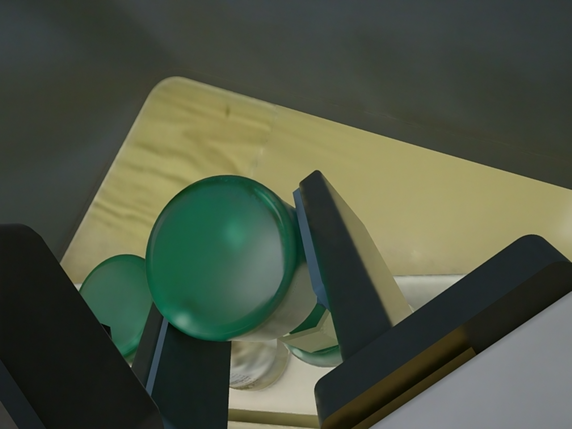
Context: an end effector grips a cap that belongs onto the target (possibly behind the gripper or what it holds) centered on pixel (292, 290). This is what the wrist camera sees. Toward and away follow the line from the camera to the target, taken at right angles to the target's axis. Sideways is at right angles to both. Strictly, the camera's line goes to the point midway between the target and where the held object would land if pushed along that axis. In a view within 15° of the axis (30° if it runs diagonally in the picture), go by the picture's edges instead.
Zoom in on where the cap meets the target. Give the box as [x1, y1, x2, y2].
[150, 130, 440, 420]
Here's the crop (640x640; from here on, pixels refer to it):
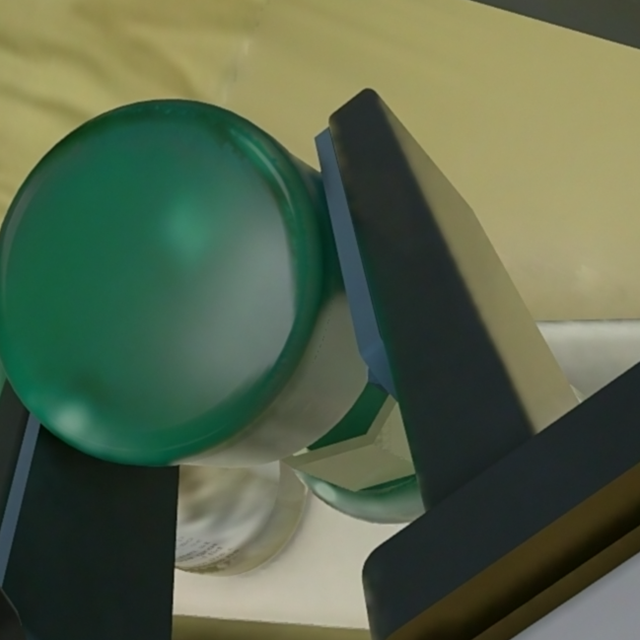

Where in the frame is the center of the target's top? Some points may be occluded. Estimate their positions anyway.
(313, 355)

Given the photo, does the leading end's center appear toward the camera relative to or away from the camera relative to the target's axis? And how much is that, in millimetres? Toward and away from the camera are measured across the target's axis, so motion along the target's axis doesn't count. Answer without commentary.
Toward, 4.9 mm

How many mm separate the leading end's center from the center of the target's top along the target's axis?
29.2 mm

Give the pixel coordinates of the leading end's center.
(238, 307)

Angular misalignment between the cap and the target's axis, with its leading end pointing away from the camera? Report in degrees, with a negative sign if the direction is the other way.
8

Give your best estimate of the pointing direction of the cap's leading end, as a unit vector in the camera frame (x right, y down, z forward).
[0.35, 0.21, 0.91]

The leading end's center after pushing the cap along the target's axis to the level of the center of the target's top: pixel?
(345, 366)

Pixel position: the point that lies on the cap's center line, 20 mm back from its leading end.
(156, 278)
